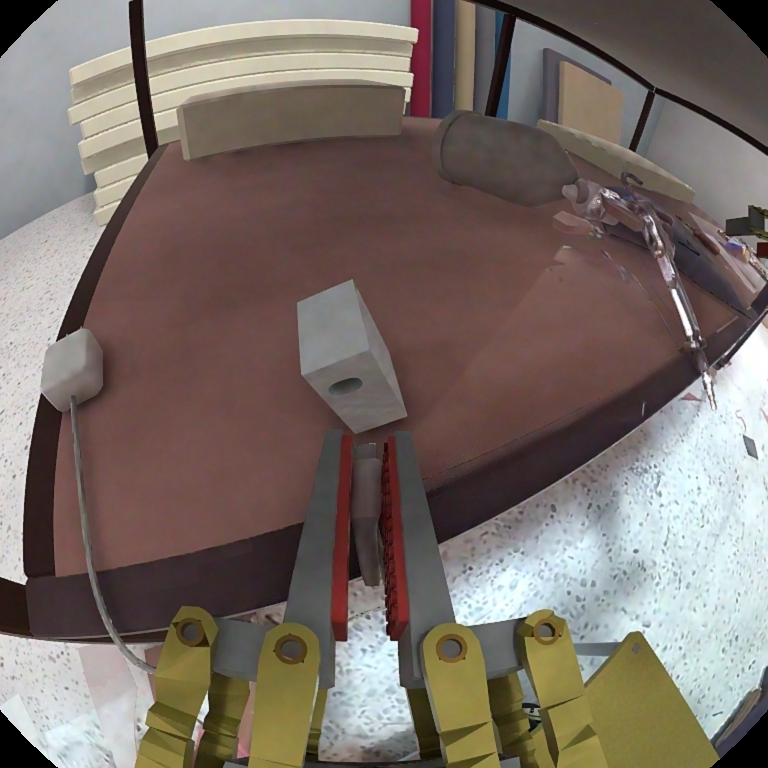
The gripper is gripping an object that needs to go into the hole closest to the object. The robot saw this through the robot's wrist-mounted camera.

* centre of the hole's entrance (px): (345, 386)
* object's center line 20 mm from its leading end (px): (367, 499)
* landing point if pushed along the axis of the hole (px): (355, 391)
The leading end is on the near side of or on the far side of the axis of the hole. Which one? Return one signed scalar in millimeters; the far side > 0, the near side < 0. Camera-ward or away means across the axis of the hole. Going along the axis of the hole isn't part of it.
4
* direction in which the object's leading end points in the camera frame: [-0.03, -0.80, 0.60]
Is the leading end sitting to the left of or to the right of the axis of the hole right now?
right
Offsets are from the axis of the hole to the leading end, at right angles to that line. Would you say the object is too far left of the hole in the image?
No
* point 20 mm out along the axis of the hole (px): (353, 433)
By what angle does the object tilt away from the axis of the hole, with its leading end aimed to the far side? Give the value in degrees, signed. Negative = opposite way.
1
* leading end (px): (366, 444)
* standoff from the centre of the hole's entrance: 23 mm
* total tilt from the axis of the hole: 10°
